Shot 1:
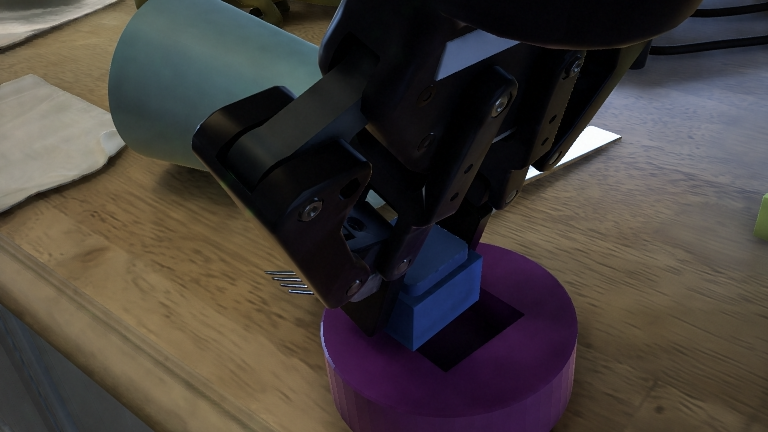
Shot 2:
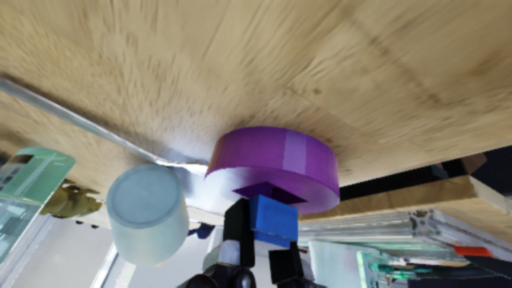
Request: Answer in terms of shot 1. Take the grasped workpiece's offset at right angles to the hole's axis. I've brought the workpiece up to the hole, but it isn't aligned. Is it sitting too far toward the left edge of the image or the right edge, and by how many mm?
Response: The left edge, 12 mm
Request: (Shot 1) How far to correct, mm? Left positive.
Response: -12 mm
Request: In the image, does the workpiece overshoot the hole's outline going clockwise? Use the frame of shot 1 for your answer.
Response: No.
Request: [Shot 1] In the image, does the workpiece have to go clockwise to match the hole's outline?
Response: Yes.
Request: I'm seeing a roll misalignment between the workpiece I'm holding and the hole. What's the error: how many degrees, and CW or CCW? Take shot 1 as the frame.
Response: 5° CCW
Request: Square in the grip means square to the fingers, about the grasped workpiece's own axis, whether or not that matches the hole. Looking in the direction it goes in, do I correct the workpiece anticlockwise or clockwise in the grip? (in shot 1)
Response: clockwise
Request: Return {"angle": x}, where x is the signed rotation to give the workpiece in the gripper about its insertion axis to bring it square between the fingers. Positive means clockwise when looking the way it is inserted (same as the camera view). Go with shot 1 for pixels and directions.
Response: {"angle": 2}
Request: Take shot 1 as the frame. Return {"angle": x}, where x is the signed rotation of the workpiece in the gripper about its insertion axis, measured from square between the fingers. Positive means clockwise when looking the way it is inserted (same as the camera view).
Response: {"angle": -2}
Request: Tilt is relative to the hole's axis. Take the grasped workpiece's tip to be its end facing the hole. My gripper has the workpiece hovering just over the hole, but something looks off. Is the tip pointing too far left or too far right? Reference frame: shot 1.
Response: Too far left.
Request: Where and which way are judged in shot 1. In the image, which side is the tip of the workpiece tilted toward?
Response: Left
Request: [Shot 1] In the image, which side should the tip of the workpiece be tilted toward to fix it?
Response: Right
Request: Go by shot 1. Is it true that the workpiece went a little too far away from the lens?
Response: Yes
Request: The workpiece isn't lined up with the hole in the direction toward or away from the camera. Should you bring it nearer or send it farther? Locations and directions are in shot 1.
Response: Nearer
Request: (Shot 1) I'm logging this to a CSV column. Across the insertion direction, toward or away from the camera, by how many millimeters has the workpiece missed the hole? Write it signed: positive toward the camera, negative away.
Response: -4
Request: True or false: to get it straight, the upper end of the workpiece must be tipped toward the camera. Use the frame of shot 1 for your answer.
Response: False
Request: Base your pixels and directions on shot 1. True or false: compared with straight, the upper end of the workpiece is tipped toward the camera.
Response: True
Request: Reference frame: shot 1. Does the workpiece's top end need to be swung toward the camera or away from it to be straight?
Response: The top end needs to be swung away from the camera.
